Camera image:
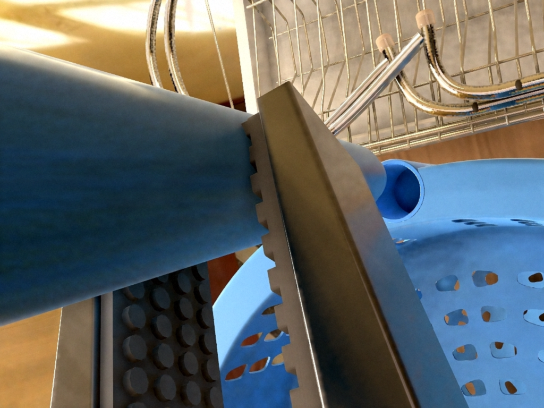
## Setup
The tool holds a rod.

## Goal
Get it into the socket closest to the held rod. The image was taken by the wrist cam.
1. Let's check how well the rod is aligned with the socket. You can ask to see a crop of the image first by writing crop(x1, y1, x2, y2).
crop(310, 120, 440, 250)
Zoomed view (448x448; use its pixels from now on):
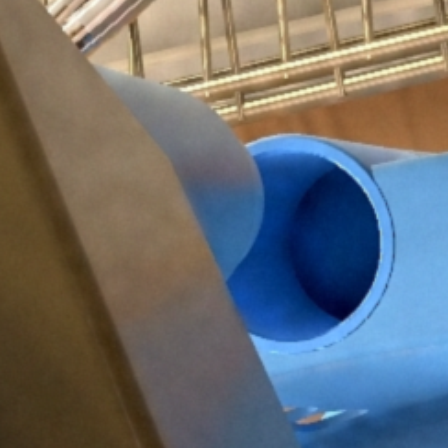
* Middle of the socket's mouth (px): [286, 245]
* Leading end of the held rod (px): [175, 202]
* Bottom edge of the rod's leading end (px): [175, 290]
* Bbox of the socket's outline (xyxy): [198, 151, 379, 339]
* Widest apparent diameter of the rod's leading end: 178 px
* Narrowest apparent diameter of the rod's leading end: 176 px
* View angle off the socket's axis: 21°
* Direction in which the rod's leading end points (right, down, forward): [0.36, -0.05, 0.93]
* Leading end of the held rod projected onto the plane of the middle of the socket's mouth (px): [241, 203]
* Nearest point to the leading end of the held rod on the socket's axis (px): [222, 247]

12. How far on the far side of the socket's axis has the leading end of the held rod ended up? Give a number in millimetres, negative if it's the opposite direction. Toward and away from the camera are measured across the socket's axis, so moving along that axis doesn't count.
4.9

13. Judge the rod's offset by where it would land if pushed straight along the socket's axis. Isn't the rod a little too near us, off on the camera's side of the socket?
No

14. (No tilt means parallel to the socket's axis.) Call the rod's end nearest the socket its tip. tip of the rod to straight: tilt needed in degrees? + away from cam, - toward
-13°

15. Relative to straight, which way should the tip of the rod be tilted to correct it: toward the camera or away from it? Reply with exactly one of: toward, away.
toward
